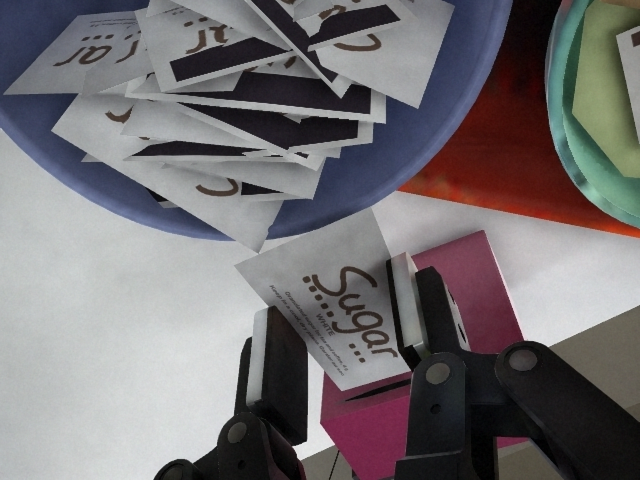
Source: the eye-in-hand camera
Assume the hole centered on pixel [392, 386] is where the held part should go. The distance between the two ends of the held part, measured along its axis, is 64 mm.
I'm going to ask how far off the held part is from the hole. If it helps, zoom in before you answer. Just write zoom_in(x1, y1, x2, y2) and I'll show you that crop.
zoom_in(270, 190, 560, 480)
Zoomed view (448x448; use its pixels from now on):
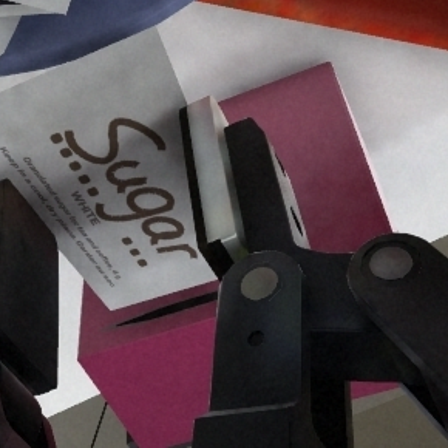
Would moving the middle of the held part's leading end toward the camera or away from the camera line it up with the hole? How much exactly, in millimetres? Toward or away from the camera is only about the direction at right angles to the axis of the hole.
Away, 6.8 mm
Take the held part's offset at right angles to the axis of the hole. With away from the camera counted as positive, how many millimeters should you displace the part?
6.8 mm
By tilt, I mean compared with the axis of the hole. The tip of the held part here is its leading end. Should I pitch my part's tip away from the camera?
No.
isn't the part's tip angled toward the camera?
no
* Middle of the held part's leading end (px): [180, 289]
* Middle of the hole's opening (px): [189, 303]
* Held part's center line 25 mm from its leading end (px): [134, 214]
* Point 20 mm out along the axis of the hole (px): [153, 243]
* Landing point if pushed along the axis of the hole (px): [200, 322]
